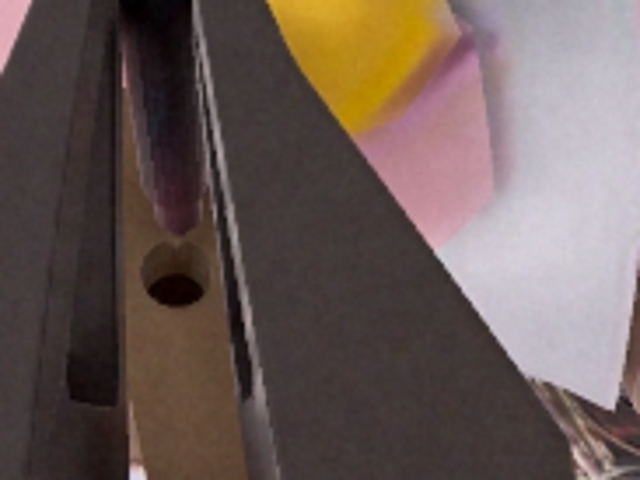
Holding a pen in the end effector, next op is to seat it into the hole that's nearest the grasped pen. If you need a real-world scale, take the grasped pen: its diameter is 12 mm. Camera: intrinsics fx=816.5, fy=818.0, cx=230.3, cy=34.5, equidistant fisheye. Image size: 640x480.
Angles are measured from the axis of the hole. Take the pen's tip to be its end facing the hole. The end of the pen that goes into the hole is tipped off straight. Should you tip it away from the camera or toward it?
away
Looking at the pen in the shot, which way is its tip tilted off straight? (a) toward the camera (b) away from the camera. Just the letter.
a
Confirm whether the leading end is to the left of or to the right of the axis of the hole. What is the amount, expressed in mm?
0.7 mm right
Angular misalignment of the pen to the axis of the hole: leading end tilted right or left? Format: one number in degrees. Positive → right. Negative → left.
4
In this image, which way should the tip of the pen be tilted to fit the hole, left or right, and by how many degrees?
Left, 4 degrees
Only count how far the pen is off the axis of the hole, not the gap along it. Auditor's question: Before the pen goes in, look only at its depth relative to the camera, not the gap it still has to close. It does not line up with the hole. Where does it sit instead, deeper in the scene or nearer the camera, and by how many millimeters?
Deeper in the scene, 8.0 mm
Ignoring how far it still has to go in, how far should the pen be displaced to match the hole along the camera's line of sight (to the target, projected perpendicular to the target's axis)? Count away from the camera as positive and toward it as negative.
-8.0 mm
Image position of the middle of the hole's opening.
(176, 273)
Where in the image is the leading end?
(180, 233)
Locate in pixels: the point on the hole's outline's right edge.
(212, 274)
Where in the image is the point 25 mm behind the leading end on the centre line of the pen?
(172, 156)
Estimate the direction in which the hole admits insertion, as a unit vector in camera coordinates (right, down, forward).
[-0.06, 0.53, 0.84]
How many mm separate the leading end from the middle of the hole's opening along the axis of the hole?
Hard to tell at this size: roughly 0 to 3 mm. A closer look would settle it.
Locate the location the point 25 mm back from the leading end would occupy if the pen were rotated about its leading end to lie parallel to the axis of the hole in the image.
(182, 186)
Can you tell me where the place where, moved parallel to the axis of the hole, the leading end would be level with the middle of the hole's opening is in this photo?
(180, 233)
